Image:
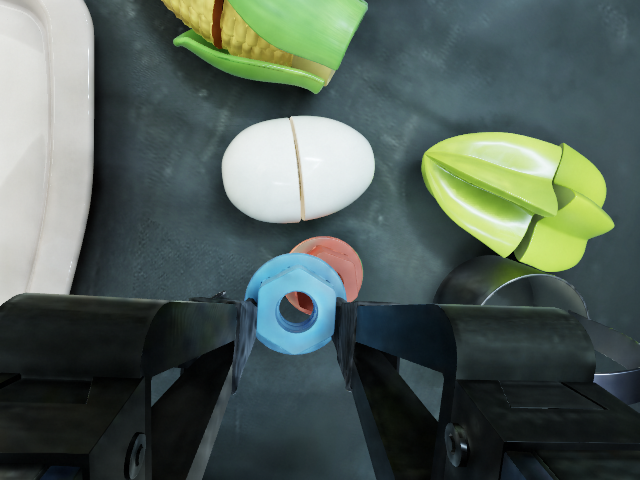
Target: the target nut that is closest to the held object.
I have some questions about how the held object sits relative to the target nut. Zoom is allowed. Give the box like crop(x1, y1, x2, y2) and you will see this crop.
crop(190, 180, 440, 430)
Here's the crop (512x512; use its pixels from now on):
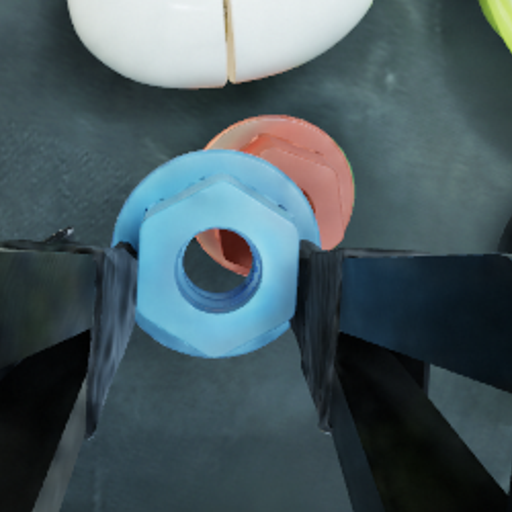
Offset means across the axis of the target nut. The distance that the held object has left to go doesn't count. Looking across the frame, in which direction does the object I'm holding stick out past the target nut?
To the left.
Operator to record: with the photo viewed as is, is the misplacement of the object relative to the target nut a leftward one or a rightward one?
Leftward
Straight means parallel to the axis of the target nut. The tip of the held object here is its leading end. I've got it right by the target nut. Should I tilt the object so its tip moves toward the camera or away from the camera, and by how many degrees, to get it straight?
Tip toward the camera, 9°
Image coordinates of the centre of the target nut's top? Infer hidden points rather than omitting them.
(281, 216)
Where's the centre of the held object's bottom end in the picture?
(217, 252)
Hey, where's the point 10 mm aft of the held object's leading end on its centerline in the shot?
(218, 265)
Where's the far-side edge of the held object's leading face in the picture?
(253, 347)
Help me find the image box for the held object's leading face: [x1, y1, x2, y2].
[111, 148, 320, 354]
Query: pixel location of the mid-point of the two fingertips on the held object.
(216, 272)
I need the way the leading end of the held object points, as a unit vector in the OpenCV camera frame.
[-0.08, -0.04, 1.00]
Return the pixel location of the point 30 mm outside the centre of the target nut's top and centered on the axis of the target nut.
(313, 276)
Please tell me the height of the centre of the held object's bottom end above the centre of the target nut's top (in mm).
17 mm
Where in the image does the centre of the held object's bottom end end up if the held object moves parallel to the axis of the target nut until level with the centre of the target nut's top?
(209, 221)
